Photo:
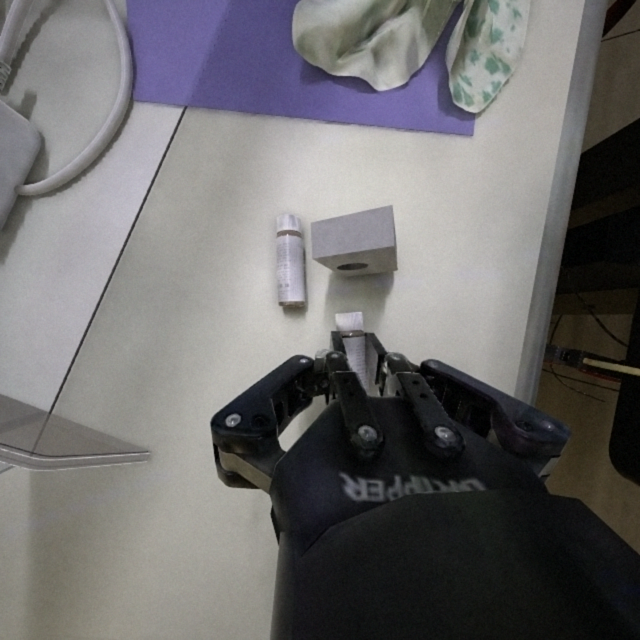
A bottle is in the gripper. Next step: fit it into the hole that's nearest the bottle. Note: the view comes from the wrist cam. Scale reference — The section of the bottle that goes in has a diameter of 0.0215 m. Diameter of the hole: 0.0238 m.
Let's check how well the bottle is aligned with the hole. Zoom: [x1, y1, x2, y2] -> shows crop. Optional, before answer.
[270, 250, 420, 400]
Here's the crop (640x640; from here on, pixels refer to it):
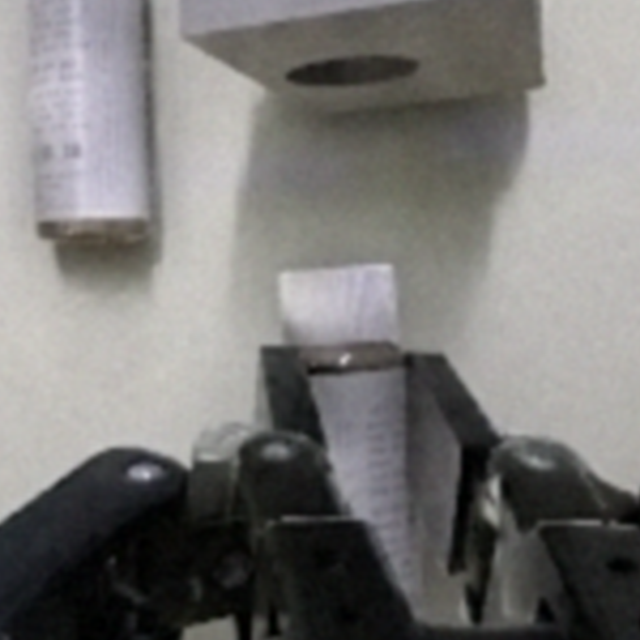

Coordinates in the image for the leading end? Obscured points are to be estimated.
(335, 269)

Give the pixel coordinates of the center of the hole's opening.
(352, 72)

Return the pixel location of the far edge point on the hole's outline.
(351, 85)

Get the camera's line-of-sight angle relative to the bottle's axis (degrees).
88°

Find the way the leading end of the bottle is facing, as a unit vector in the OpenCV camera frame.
[-0.07, -1.00, 0.01]

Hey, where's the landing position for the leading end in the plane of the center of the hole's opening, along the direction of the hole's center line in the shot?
(326, 82)

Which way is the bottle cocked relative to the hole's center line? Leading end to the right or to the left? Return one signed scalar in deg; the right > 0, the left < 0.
-1

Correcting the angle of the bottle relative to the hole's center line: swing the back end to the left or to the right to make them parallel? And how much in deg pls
Left, 1°

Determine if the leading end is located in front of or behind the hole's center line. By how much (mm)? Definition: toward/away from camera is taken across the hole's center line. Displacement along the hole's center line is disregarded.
Can't tell exactly from this view: somewhere between 1 mm in front and 14 mm behind. A closer look or another angle would help.
